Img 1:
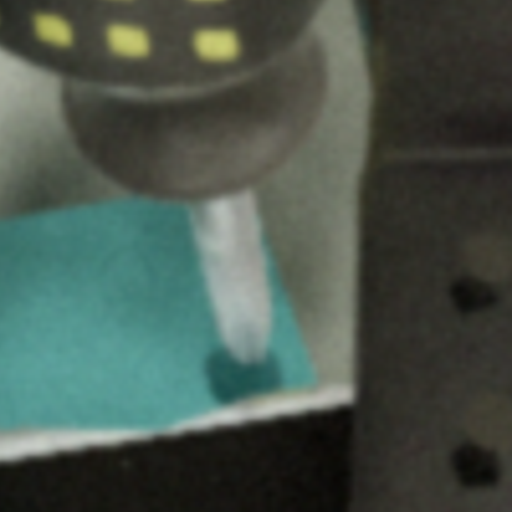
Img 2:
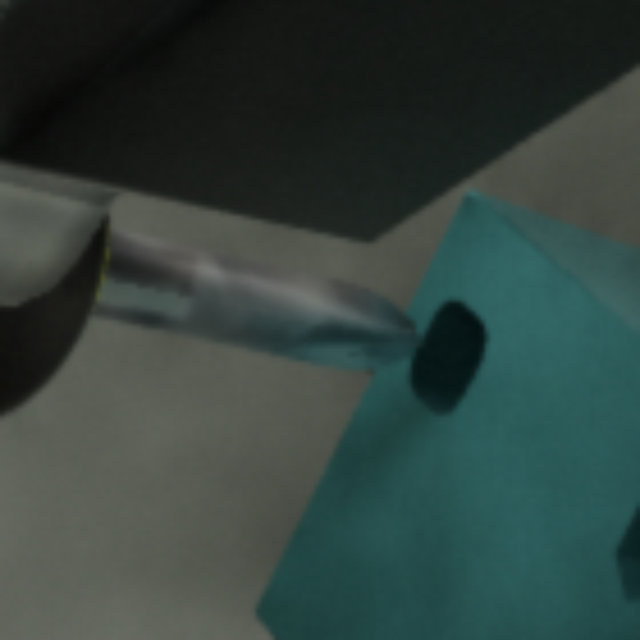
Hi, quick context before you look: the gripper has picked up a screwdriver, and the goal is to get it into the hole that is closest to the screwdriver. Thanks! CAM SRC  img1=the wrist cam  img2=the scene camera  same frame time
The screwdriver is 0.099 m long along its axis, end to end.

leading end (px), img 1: (253, 356)
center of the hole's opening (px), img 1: (243, 375)
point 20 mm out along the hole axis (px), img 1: (259, 251)
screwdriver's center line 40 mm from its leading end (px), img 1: (196, 101)
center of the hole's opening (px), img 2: (447, 357)
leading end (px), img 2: (410, 340)
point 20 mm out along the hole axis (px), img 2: (224, 283)
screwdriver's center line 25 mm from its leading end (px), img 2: (157, 284)
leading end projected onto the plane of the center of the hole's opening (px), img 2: (443, 351)
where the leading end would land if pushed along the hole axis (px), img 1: (250, 374)

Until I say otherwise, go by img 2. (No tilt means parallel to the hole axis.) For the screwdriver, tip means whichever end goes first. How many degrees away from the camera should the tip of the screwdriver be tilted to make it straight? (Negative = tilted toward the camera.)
-11°

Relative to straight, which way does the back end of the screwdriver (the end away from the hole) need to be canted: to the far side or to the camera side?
Far side

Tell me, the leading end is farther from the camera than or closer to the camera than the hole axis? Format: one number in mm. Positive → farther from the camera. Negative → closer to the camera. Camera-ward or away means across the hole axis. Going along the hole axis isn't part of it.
0.7

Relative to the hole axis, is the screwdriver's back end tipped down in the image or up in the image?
down

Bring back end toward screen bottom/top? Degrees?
Toward screen top, 4°

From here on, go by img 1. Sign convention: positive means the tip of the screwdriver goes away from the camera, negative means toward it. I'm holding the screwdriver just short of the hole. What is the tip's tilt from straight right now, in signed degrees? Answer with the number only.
3
